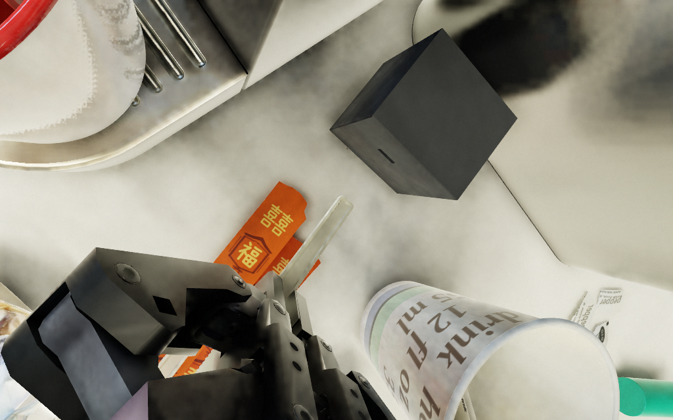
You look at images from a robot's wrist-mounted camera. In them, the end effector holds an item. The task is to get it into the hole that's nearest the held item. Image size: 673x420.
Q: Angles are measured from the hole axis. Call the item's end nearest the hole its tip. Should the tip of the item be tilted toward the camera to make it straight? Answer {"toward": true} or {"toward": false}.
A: {"toward": true}
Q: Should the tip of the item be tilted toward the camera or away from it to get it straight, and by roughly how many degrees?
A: Toward the camera, 11°
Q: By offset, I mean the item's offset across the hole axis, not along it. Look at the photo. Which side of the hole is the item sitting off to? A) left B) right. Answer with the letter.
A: A
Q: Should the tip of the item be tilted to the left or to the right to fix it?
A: The tip should be tilted to the right.
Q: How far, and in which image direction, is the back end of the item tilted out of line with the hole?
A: 2° to the right
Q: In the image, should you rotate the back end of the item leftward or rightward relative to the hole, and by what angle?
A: Leftward, 2°
